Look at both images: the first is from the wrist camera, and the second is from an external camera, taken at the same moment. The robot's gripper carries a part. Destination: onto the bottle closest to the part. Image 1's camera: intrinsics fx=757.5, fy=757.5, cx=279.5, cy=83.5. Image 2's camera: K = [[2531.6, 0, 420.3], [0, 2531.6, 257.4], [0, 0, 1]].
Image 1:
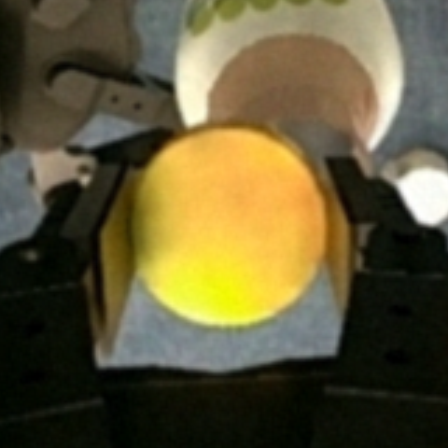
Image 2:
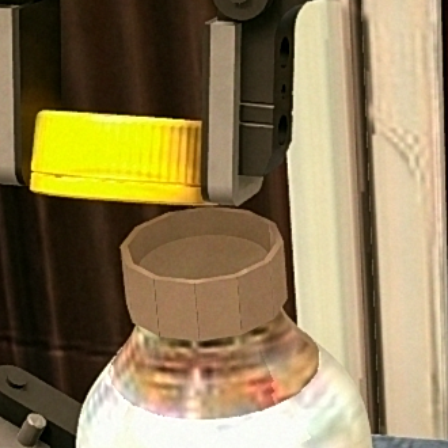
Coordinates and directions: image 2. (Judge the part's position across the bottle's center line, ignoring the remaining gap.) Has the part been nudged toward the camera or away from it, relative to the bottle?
Away from it
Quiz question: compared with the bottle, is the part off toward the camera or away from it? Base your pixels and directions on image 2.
Away from it
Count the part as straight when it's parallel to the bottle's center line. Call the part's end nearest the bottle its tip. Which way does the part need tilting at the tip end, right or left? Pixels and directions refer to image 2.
Right
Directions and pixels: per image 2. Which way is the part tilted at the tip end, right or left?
Left
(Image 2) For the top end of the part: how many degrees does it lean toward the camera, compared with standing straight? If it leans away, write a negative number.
-24.4°
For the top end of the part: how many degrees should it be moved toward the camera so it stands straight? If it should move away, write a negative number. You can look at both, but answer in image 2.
+24.4°
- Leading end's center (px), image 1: [229, 209]
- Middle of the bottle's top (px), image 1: [299, 177]
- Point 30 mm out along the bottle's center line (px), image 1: [311, 268]
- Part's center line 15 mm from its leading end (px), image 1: [228, 224]
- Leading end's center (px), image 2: [125, 197]
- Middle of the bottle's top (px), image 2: [202, 243]
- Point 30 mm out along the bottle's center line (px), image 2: [190, 112]
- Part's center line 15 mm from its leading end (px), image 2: [130, 125]
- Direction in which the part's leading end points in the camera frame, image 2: [-0.07, 1.00, 0.06]
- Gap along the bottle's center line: 10 mm
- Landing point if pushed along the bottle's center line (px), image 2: [130, 239]
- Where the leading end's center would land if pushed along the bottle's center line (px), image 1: [230, 183]
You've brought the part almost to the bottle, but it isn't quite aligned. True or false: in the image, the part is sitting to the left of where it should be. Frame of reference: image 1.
True
